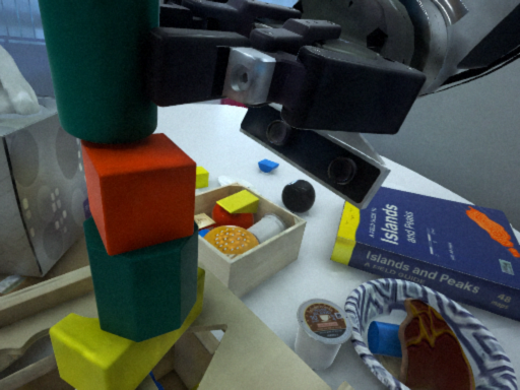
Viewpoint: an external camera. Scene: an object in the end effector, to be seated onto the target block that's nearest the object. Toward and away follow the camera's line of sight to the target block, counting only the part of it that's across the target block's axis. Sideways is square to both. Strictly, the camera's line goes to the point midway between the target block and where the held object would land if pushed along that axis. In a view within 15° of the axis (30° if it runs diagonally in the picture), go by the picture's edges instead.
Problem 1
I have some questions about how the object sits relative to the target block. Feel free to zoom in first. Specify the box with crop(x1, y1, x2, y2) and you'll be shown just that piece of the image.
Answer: crop(0, 0, 310, 310)
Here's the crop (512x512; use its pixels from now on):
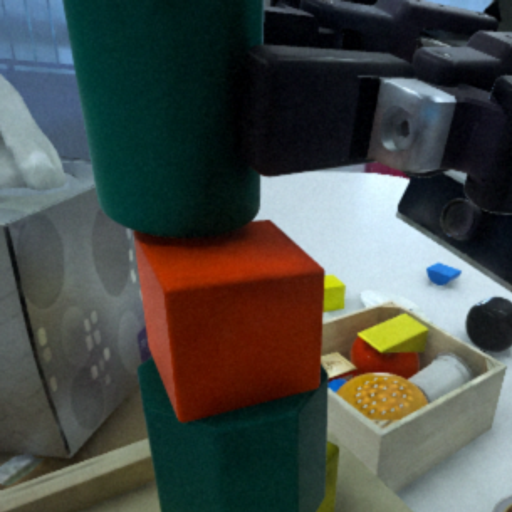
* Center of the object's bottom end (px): (184, 204)
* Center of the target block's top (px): (227, 246)
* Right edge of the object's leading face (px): (260, 206)
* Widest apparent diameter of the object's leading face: 160 px
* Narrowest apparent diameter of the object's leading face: 67 px
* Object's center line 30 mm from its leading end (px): (171, 49)
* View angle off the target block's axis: 69 degrees
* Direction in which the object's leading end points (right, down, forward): [-0.20, 0.79, 0.58]
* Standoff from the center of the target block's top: 3.5 mm
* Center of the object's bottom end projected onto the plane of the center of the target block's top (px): (185, 220)
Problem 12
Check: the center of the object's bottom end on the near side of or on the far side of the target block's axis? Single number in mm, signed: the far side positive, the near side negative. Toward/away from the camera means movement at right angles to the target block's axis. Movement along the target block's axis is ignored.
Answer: 15.3
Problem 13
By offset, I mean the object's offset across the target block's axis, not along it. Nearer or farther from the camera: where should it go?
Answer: nearer
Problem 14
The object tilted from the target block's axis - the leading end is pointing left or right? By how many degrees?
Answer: 0 degrees
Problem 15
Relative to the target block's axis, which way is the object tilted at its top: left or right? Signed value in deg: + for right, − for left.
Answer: 0
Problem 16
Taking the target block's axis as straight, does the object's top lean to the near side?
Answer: Yes
